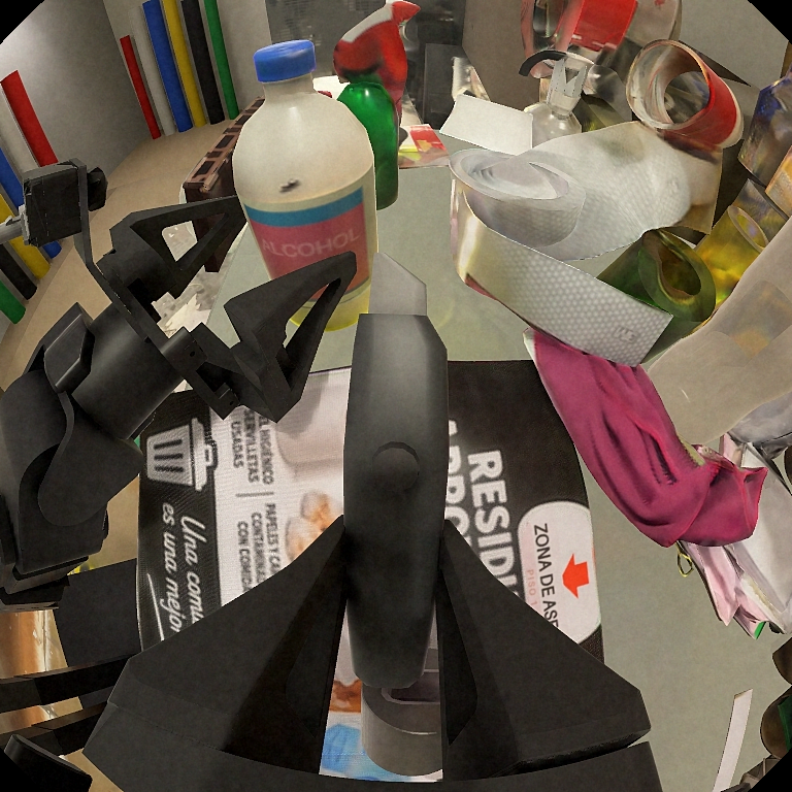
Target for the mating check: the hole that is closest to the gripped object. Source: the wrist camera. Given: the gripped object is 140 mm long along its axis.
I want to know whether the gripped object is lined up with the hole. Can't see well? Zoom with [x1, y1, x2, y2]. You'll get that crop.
[240, 422, 610, 792]
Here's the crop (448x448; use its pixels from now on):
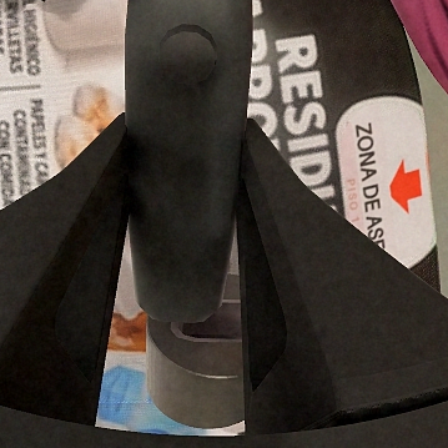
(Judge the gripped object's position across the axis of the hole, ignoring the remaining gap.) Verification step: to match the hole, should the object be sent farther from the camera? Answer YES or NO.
YES
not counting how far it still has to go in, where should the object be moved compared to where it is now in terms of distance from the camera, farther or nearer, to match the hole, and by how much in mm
farther, 5 mm
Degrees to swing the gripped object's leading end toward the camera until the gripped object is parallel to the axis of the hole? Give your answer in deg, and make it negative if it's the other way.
0
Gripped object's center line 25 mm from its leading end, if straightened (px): [182, 258]
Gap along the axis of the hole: 9 mm
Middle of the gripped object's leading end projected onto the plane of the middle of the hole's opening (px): [177, 325]
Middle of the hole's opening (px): [219, 320]
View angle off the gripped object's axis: 38°
